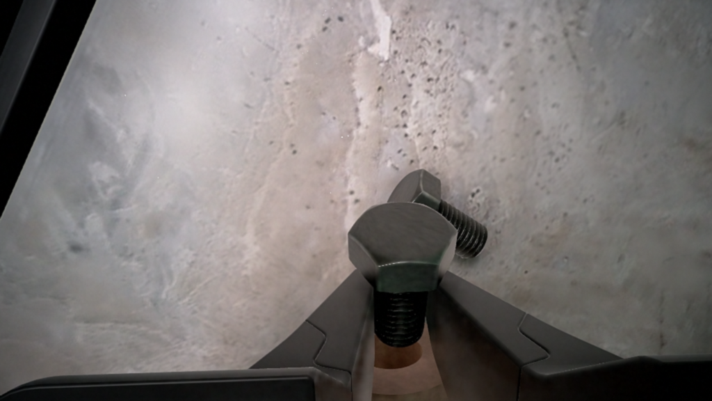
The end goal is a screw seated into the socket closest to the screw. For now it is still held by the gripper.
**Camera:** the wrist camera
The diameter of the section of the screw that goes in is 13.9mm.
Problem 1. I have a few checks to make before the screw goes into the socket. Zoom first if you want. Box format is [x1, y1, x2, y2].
[220, 111, 510, 401]
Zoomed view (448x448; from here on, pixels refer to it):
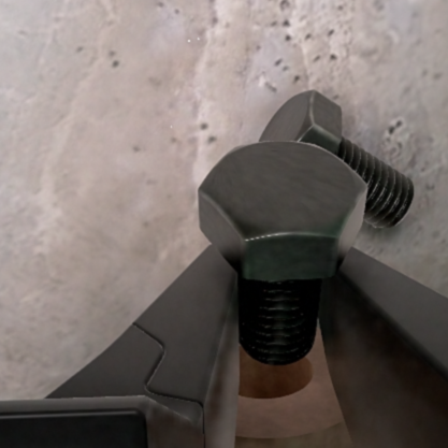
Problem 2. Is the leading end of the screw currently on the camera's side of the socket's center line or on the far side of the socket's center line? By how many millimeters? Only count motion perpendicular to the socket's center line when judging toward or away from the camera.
Camera's side, 10 mm
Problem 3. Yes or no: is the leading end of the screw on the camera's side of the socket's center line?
Yes
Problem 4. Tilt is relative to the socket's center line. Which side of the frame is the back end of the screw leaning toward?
Right
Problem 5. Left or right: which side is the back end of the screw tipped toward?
Right
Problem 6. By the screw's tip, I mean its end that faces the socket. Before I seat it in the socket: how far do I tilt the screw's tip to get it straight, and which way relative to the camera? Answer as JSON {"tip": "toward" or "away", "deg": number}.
{"tip": "toward", "deg": 23}
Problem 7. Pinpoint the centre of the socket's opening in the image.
[261, 369]
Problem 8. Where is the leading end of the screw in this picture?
[276, 335]
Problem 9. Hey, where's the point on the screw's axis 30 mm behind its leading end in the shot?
[283, 201]
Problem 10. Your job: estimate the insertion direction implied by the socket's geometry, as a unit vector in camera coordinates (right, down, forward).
[0.03, 0.98, 0.19]
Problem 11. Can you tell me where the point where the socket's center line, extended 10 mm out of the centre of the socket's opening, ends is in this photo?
[261, 320]
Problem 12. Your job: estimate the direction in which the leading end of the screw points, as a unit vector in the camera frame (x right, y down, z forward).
[0.02, 0.82, 0.57]
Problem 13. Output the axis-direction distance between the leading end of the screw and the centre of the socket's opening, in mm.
12 mm
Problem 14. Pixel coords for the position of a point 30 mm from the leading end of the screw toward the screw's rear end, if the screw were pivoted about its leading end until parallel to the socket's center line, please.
[274, 165]
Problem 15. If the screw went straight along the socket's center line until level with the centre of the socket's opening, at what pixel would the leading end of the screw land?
[276, 400]
